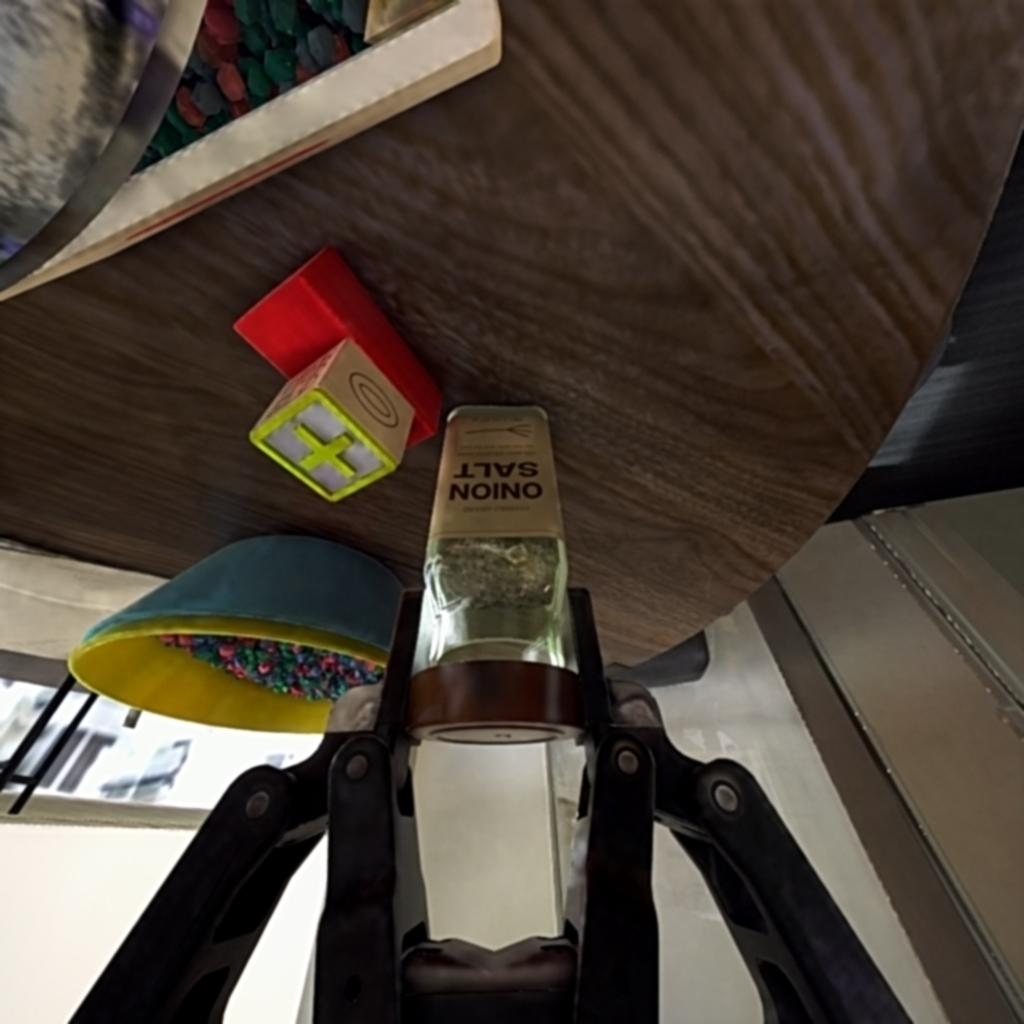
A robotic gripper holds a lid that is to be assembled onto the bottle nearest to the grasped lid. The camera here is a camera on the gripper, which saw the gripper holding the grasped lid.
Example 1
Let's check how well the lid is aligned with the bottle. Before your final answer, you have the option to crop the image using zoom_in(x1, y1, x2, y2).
zoom_in(390, 580, 640, 830)
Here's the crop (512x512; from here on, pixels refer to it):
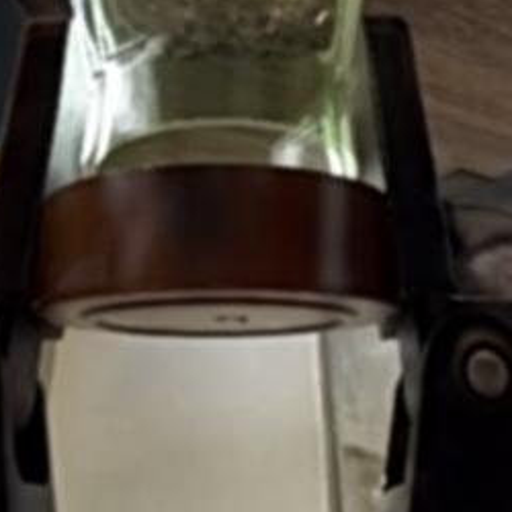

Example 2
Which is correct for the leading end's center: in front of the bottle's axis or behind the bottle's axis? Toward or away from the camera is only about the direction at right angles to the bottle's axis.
in front

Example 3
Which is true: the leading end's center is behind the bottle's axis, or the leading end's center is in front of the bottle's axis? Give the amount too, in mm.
4.2 mm in front

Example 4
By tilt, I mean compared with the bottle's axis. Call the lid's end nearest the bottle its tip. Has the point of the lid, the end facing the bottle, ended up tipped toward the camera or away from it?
Toward the camera

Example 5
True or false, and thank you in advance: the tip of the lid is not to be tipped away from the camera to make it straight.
False

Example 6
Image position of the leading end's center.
(220, 211)

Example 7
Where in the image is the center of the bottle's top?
(220, 176)

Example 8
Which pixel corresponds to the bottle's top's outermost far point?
(219, 221)

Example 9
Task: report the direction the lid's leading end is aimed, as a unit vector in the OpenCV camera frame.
[-0.01, -0.80, 0.60]

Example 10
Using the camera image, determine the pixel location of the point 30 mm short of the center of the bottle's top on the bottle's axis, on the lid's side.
(218, 443)

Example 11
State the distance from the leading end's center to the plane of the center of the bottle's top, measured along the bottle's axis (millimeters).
6.0

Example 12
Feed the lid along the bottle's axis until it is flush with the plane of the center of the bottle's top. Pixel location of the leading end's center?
(220, 165)

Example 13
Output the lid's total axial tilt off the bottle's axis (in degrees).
5
